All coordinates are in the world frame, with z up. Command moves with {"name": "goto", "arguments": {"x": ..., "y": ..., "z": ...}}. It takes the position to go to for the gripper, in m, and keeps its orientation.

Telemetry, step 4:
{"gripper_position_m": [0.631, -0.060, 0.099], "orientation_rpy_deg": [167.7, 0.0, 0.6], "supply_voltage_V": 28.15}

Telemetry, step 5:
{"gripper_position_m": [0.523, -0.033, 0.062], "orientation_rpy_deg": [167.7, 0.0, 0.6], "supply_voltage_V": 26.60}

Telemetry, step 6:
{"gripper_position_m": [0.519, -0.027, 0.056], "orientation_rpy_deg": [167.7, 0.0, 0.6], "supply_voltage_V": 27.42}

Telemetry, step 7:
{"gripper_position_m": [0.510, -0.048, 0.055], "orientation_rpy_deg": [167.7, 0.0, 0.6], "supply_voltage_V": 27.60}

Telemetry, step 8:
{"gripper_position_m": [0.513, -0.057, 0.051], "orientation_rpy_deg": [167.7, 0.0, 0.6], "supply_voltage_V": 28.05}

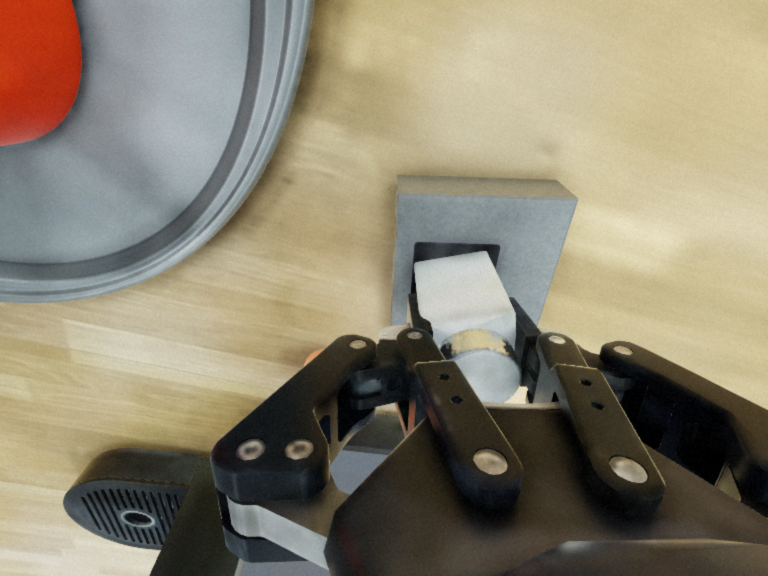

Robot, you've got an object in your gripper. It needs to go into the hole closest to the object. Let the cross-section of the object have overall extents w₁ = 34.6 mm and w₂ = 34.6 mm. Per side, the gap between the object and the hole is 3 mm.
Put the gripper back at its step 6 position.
{"name": "goto", "arguments": {"x": 0.519, "y": -0.027, "z": 0.056}}
